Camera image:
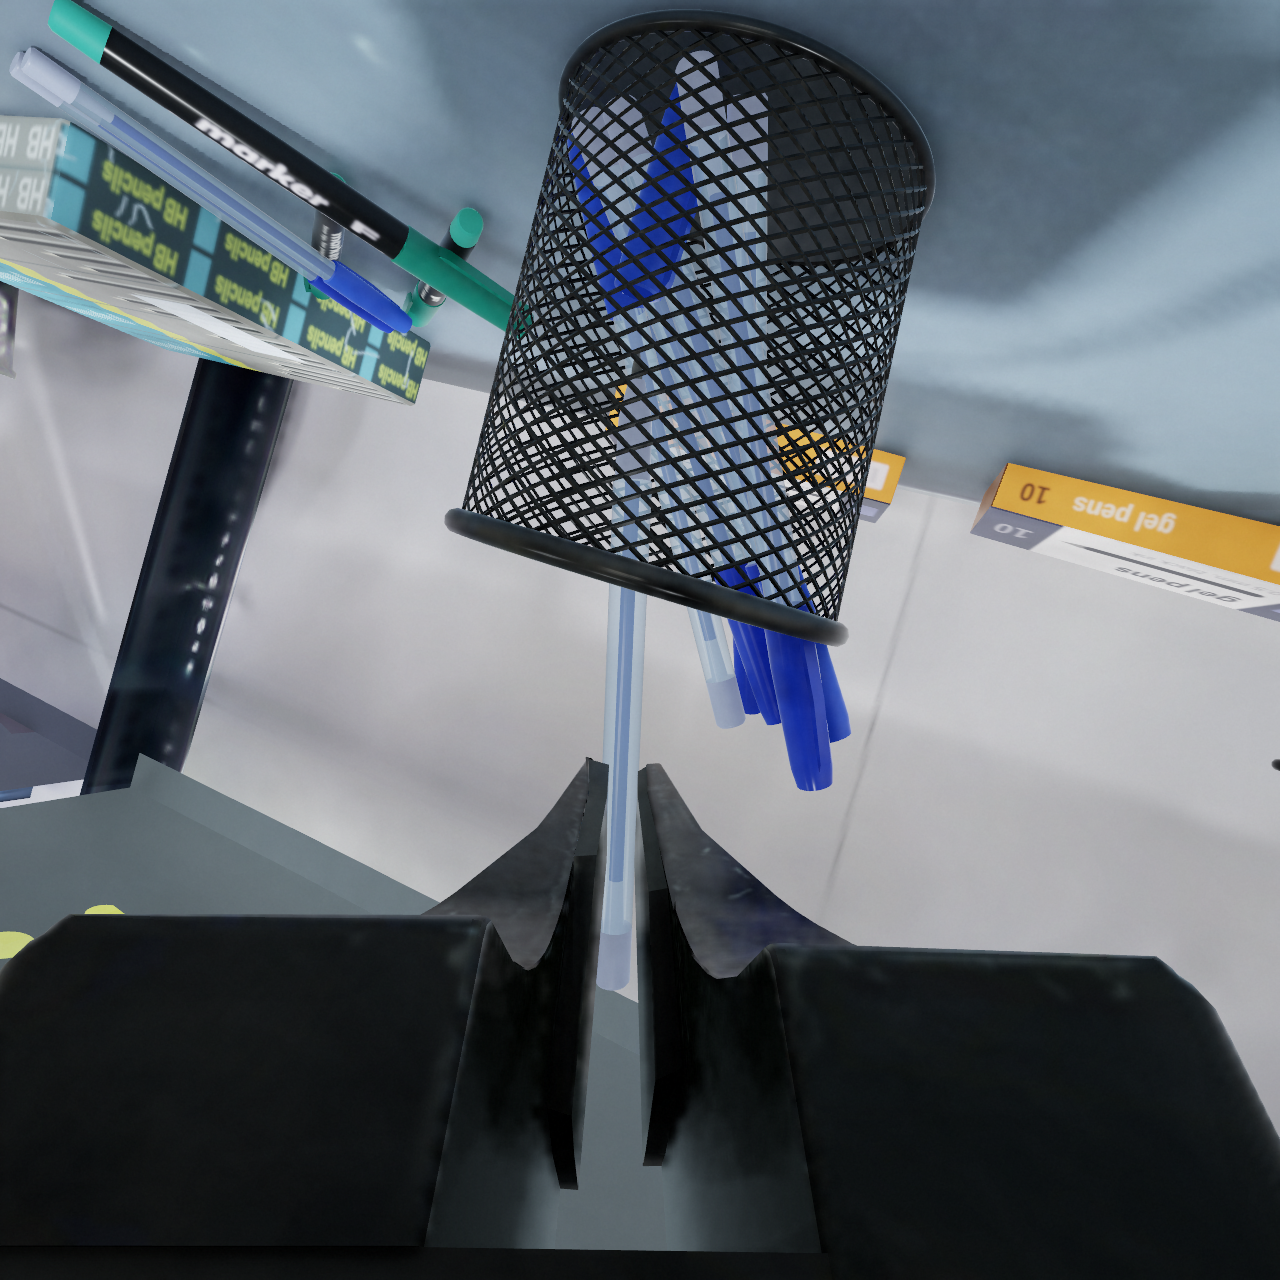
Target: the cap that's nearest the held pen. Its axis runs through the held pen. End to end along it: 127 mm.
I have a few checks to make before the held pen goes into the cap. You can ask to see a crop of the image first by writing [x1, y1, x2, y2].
[500, 220, 770, 490]
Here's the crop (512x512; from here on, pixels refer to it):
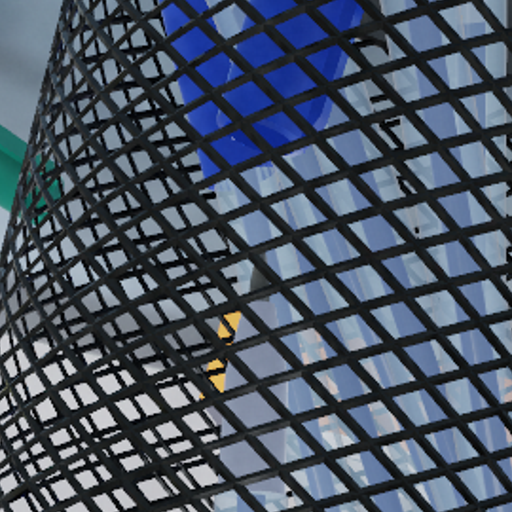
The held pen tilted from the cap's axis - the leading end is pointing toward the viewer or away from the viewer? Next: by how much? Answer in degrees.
Away, 2 deg
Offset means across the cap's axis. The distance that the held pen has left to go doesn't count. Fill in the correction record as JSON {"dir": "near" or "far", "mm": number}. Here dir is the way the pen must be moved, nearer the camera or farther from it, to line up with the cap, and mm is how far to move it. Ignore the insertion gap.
{"dir": "far", "mm": 3.3}
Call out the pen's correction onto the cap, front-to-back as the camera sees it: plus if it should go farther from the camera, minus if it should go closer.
+3.3 mm
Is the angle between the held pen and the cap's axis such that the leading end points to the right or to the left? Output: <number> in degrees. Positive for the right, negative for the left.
-14
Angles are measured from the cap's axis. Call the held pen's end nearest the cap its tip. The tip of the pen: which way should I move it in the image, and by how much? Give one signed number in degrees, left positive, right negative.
-14°
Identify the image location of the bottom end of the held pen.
(261,243)
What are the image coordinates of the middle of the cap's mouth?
(259,137)
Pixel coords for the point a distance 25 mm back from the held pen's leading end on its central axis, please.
(251,495)
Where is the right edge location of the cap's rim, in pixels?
(295,149)
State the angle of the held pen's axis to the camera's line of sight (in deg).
74 deg
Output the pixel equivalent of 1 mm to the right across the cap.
9.9
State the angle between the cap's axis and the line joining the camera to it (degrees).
71 deg
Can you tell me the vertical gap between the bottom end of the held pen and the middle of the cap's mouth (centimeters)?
1.08 cm
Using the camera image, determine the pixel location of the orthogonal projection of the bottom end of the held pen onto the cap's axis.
(229,242)
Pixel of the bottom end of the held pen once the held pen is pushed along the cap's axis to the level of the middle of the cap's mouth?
(292,136)
